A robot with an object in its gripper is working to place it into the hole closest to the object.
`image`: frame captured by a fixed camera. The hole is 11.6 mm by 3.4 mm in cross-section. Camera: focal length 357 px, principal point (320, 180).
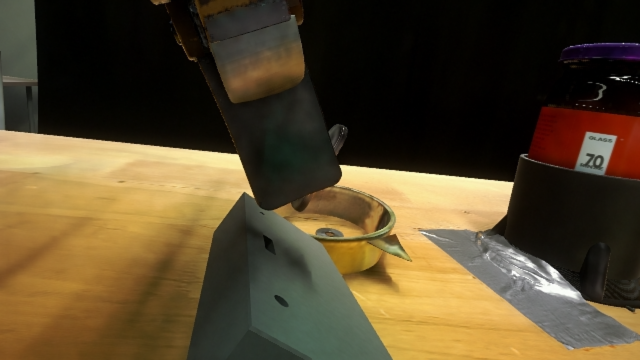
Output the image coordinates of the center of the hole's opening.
(269, 244)
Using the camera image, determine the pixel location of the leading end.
(294, 208)
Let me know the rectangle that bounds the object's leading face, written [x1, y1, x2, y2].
[288, 202, 301, 215]
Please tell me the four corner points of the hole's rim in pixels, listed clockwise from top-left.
(262, 233), (272, 240), (276, 255), (265, 249)
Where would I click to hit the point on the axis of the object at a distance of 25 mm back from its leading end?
(340, 128)
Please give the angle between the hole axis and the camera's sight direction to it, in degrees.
76°
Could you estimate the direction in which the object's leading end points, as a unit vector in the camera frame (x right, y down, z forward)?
[-0.49, 0.87, 0.07]
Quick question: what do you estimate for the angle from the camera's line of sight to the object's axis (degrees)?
80°
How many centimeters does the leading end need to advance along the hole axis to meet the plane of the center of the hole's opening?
1.20 cm
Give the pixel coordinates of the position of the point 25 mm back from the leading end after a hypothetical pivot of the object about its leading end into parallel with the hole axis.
(350, 135)
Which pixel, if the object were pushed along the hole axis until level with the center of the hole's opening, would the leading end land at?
(268, 244)
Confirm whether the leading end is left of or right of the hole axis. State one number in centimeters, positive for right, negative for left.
-0.02
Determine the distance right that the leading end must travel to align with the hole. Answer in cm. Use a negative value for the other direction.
+0.02
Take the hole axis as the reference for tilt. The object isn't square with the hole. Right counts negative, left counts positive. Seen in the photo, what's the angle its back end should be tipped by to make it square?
-7°
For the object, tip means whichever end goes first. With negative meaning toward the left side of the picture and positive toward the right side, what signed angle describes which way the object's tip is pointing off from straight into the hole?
+7°
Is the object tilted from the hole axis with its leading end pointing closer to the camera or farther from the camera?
farther
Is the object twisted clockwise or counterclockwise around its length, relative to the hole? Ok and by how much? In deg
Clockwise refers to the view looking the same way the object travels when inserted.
counterclockwise, 6°
